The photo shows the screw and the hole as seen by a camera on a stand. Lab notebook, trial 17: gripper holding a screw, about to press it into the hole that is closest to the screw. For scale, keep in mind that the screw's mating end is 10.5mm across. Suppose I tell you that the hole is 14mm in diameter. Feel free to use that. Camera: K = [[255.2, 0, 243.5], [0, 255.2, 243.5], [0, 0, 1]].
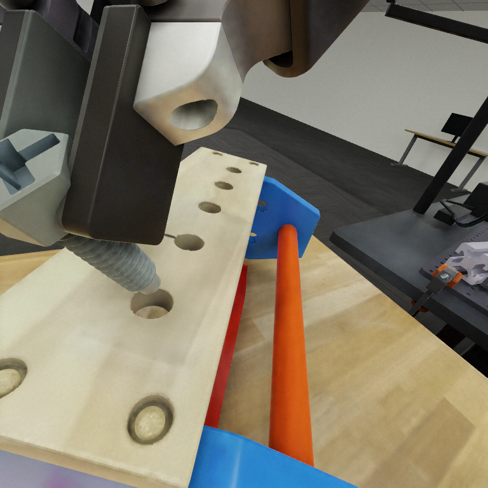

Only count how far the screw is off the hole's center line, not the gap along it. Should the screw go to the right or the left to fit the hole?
It should go to the right.
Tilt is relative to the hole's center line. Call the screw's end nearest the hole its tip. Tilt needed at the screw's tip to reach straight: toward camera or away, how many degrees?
Toward, 21°
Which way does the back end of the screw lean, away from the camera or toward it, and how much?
Toward the camera, 21 degrees.
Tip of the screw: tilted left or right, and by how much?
Right by 25°
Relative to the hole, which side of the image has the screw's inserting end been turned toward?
Right
